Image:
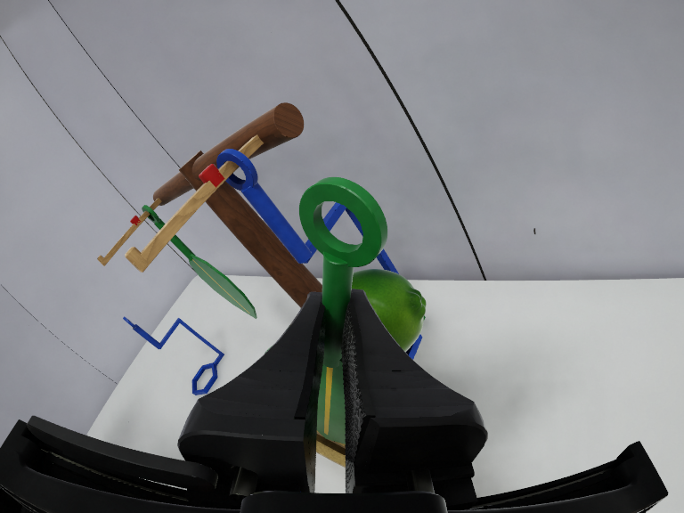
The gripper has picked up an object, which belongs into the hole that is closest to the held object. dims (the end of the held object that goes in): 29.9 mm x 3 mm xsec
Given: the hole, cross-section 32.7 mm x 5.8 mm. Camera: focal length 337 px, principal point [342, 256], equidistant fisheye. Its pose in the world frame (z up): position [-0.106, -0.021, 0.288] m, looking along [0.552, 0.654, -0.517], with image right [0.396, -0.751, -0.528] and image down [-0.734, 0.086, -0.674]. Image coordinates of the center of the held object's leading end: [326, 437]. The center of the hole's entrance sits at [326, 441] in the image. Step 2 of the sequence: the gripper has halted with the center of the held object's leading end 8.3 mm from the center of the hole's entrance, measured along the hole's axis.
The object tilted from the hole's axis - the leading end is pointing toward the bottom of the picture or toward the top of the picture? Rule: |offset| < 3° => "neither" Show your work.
Leading end at [326, 437]
50 mm back along its center line: [328, 412]
If it were straight, that would be at [326, 429]
The difference has a component of 17.2 px toward the top of the picture
At about 1.72 px/mm, that's 17.2 / 1.72 = 10.0 mm
Its tail end leans asin(10.0 / 50) = 12° that way, so its leading end points toward the bottom of the picture
=> Down
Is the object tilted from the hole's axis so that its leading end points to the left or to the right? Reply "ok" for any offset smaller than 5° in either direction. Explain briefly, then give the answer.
Leading end at [326, 437]
50 mm back along its center line: [328, 412]
If it were straight, that would be at [326, 429]
The difference has a component of 1.4 px to the right
At about 1.81 px/mm, that's 1.4 / 1.81 = 0.8 mm
Its tail end leans asin(0.8 / 50) = 1° that way, so its leading end points to the left
=> ok
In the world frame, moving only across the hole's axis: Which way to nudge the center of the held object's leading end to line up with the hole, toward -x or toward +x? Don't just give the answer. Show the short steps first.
Move to the right ≈ -0.3 mm, along [0.40, -0.73, -0.56]
Move toward the bottom of the picture ≈ 2.5 mm, along [-0.92, -0.31, -0.24]
x: -0.3 × 0.4 + 2.5 × -0.92 = -2.4 mm
=> -x
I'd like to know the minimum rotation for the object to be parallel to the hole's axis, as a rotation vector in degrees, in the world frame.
[4, -9, -7]
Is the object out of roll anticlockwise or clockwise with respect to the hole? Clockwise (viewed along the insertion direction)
Clockwise
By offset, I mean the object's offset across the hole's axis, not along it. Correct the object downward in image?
Yes
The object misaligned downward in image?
No
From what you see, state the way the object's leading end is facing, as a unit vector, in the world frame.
[-0.19, 0.55, -0.82]
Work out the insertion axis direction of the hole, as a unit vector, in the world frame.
[0.00, 0.61, -0.79]
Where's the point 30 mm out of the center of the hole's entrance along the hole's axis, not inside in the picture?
[326, 438]
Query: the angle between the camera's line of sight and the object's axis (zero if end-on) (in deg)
17
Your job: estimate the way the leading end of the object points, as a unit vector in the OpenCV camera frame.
[-0.06, 0.74, 0.67]
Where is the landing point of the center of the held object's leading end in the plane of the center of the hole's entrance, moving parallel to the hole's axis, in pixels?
[326, 438]
